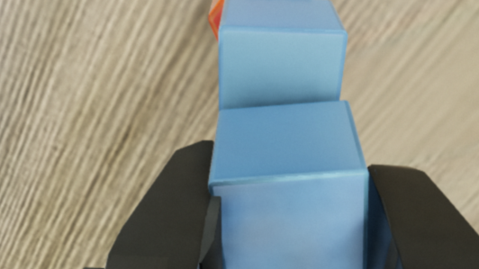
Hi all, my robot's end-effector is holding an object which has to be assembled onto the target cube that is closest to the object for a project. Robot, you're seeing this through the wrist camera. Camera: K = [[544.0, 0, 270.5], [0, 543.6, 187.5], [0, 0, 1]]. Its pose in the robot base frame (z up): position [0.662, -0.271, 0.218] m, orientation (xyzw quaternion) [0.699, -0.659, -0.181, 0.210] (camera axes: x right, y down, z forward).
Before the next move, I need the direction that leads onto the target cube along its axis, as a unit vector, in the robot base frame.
[0.00, 0.00, -1.00]

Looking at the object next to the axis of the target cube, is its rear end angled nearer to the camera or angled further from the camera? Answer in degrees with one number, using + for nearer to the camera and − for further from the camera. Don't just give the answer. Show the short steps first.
Leading end at (287, 159)
20 mm back along its center line: (291, 211)
If it were straight, that would be at (292, 206)
The difference has a component of 4.9 px further from the camera
At about 3.93 px/mm, that's 4.9 / 3.93 = 1.2 mm
Its rear end leans asin(1.2 / 20) = 3° that way, so its leading end points nearer to the camera
So: -3

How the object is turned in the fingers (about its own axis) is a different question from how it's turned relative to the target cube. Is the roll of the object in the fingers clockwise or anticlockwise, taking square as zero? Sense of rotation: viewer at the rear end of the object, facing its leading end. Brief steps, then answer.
Across its leading end, its midline runs from (225, 163) to (350, 155)
Square in the fingers, that would run from (225, 157) to (349, 161)
So it's rolled about 7° anticlockwise
So: anticlockwise

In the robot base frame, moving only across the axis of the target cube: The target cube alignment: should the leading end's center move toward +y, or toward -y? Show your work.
Move to the right ≈ -0.2 mm, along [0.17, -0.99, 0.00]
Move further from the camera ≈ -15.8 mm, along [-0.99, -0.17, 0.00]
y: -0.2 × -0.99 + -15.8 × -0.17 = 2.9 mm
So: +y

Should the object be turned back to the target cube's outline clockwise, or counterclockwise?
clockwise

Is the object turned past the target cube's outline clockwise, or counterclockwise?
counterclockwise

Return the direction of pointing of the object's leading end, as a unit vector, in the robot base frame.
[0.07, -0.01, -1.00]

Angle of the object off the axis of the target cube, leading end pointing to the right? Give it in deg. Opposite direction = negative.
+1

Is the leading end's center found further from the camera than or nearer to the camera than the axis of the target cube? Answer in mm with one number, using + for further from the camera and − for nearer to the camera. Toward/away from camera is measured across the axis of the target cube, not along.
+15.8

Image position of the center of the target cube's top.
(280, 92)

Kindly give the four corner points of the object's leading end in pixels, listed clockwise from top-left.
(217, 107), (350, 98), (349, 205), (233, 212)

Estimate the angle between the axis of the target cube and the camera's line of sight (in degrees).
22

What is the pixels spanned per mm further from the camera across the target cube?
4.1

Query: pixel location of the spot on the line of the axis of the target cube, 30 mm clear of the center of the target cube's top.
(286, 154)

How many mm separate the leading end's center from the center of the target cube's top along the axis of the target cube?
3.7 mm

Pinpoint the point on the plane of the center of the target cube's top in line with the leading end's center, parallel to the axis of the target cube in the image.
(287, 152)

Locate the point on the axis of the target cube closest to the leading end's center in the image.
(280, 98)

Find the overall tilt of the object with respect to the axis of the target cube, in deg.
4
